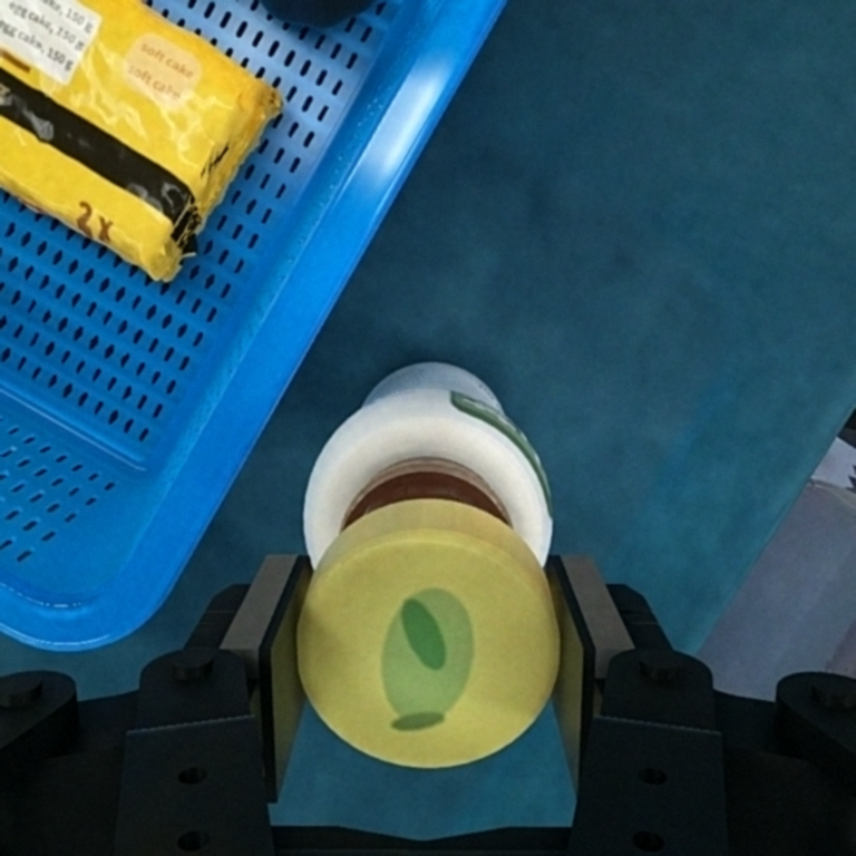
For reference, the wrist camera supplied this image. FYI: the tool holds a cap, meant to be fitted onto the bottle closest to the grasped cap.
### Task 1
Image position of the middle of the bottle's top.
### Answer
(425, 573)
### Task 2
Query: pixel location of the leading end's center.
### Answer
(429, 609)
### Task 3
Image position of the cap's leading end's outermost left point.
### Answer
(308, 608)
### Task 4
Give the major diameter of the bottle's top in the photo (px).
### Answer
165 px
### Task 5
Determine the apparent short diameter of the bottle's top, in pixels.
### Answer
159 px
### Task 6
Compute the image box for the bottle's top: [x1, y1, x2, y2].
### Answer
[343, 492, 507, 652]
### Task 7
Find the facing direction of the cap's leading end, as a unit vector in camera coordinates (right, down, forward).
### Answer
[0.02, -0.28, 0.96]
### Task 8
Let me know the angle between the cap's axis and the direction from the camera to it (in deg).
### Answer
27.2 degrees
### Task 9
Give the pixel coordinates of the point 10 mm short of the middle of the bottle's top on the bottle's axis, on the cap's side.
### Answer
(425, 587)
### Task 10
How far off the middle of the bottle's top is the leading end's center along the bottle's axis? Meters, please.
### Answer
0.0383 m
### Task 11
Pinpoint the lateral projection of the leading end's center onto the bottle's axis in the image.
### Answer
(422, 636)
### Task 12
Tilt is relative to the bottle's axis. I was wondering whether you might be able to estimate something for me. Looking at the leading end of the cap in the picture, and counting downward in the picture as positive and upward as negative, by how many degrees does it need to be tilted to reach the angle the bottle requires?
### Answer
+9.5°
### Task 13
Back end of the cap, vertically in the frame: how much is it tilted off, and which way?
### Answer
9.5°, down
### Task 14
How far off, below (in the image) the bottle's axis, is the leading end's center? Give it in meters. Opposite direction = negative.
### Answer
-0.0045
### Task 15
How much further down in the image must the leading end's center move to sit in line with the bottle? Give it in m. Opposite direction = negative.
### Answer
+0.0045
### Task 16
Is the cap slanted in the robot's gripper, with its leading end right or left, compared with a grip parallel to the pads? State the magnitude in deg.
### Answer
right, 0.8 degrees
